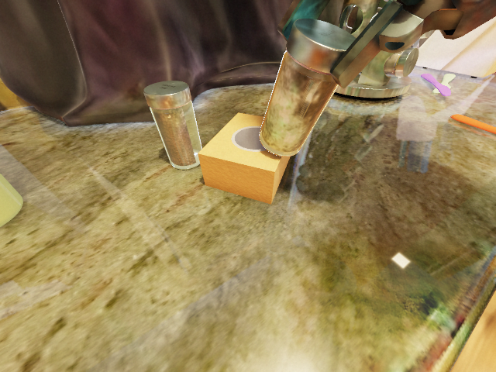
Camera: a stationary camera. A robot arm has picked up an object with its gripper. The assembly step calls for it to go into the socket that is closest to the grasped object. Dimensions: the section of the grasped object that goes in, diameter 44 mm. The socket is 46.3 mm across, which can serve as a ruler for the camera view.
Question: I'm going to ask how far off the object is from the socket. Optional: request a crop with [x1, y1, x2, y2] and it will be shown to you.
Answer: [110, 0, 330, 220]
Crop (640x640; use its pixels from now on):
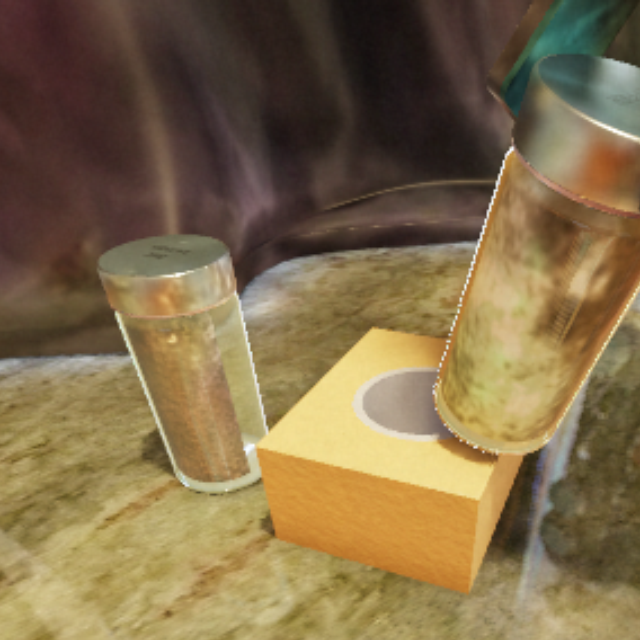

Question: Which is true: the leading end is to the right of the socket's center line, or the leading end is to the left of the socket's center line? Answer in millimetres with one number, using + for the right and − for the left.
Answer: +25.6

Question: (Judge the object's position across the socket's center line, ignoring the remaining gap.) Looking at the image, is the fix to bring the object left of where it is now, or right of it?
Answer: The fix is to bring it left.

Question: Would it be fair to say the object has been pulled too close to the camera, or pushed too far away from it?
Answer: pulled

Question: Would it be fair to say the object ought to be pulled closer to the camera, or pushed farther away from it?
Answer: pushed

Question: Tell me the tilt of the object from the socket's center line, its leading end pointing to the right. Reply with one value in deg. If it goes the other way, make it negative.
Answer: -13

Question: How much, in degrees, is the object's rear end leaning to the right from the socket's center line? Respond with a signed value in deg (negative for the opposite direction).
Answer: +13

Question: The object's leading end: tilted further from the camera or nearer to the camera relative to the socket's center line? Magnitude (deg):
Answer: Further, 11 deg

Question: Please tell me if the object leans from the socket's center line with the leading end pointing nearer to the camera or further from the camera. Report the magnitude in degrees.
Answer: Further, 11 deg

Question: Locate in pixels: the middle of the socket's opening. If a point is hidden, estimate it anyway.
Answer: (422, 400)

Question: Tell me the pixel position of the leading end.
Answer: (493, 410)

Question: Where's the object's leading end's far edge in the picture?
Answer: (496, 371)

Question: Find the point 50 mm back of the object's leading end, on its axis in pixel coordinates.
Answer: (552, 278)

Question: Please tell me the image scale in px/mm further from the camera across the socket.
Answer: 1.4

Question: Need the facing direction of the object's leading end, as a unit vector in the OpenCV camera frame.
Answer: [-0.19, 0.53, 0.83]

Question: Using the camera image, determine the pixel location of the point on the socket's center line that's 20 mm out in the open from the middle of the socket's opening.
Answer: (423, 350)

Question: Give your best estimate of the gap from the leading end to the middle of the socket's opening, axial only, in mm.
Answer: 6.4 mm

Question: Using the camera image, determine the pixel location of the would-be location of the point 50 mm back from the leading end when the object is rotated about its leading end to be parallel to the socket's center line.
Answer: (511, 257)

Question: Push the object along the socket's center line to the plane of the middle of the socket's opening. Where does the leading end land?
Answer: (491, 426)
